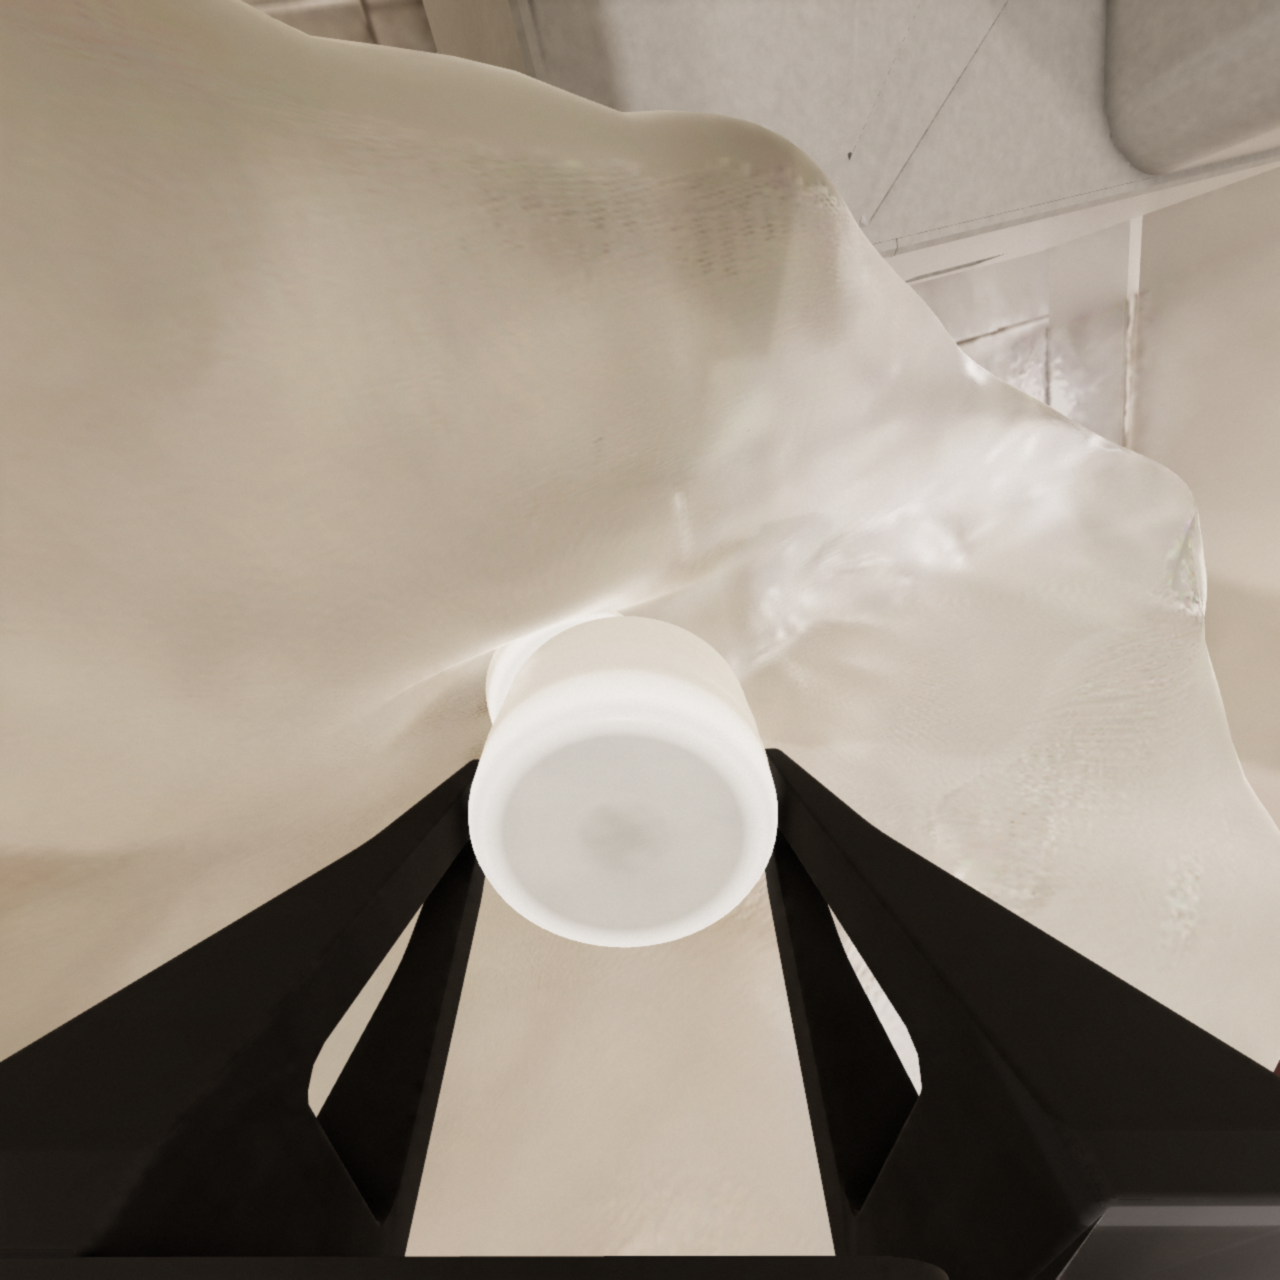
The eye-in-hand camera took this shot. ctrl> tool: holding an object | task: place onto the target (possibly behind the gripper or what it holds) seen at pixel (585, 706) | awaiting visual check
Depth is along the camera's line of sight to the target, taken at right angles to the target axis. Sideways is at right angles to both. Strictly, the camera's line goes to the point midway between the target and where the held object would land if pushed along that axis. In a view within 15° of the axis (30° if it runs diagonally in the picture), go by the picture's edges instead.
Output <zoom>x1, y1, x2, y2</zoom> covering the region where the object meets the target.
<zoom>420, 430, 860, 870</zoom>
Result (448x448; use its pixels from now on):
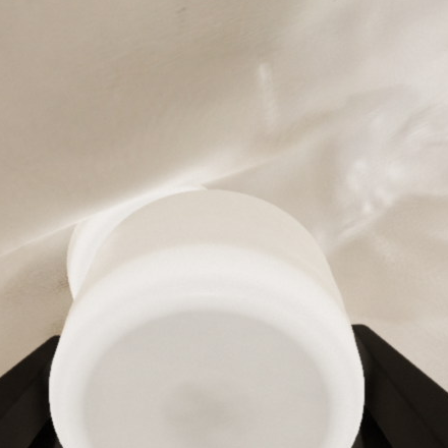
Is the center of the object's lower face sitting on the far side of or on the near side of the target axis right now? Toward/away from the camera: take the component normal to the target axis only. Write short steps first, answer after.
Leading end at (210, 307), target at (168, 281)
Gap along the axis ≈ 39.7 mm
Pushed straight on, it lands at (171, 245)
Its miss has a component of 29.6 px to the near side
Scale that way ≈ 3.26 px/mm
Offset = 29.6 / 3.26 = 9.1 mm
So: near side
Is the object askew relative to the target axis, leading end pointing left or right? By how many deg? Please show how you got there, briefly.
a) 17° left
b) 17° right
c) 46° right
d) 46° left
Leading end at (210, 307)
30 mm back along its center line: (207, 399)
If it were straight, that would be at (258, 383)
The difference has a component of 52.7 px left
At about 6.0 px/mm, that's 52.7 / 6.0 = 8.8 mm
Its back end leans asin(8.8 / 30) = 17° that way, so its leading end points right
So: b
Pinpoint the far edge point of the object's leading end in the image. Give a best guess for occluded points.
(260, 398)
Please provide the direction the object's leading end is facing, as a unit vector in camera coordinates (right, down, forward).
[0.00, -0.37, 0.93]
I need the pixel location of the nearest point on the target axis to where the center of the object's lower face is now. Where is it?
(206, 351)
